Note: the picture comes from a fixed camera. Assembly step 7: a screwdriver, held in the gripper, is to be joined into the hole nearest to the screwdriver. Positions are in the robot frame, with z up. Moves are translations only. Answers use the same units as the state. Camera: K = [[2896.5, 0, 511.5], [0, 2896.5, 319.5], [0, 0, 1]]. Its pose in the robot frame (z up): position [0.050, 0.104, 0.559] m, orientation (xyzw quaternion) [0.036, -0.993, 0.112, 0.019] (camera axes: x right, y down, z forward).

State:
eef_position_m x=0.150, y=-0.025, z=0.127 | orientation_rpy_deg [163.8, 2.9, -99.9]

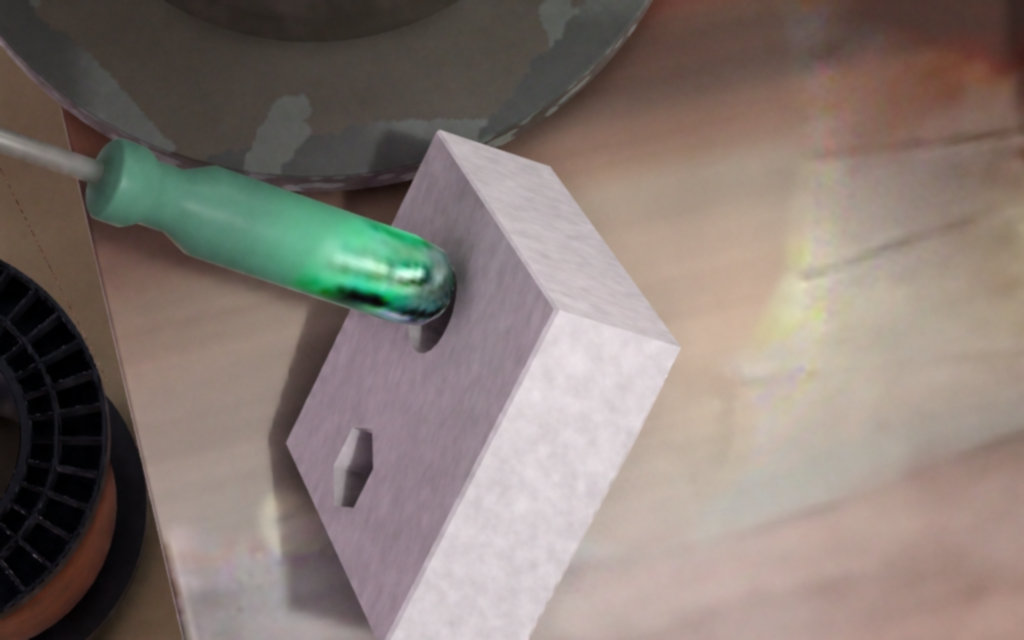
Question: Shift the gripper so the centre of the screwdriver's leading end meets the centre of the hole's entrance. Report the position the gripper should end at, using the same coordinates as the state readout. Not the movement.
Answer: x=0.151, y=-0.023, z=0.121
